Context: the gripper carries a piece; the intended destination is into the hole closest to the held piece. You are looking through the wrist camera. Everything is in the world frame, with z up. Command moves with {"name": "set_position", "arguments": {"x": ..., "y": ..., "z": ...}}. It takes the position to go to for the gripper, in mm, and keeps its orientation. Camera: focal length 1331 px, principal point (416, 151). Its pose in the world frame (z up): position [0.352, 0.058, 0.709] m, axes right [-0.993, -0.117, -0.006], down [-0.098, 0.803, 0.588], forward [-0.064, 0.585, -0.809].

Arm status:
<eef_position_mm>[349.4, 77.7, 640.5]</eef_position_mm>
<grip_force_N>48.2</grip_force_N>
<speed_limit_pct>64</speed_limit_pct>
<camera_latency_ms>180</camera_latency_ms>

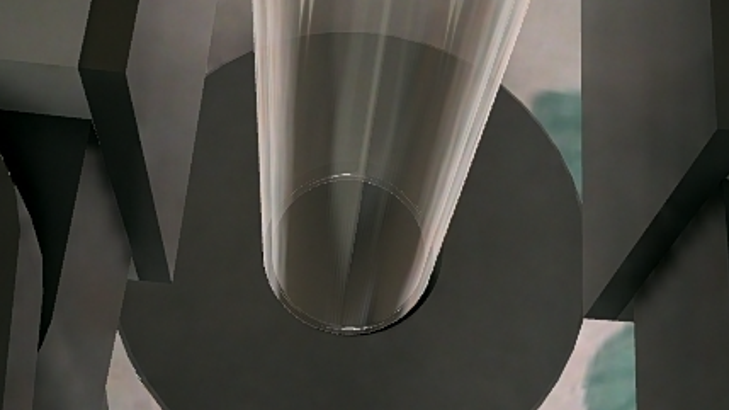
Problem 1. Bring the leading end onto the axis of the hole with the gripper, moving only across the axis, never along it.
{"name": "set_position", "arguments": {"x": 348.9, "y": 76.6, "z": 638.8}}

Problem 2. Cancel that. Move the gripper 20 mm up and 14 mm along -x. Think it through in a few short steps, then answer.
Now at [349.4, 77.7, 640.5]
Move by [-14.0, 0.0, 20.0]
x: 349.4 - 14.0 = 335.4
y: 77.7 + 0.0 = 77.7
z: 640.5 + 20.0 = 660.5
=> {"name": "set_position", "arguments": {"x": 335.4, "y": 77.7, "z": 660.5}}
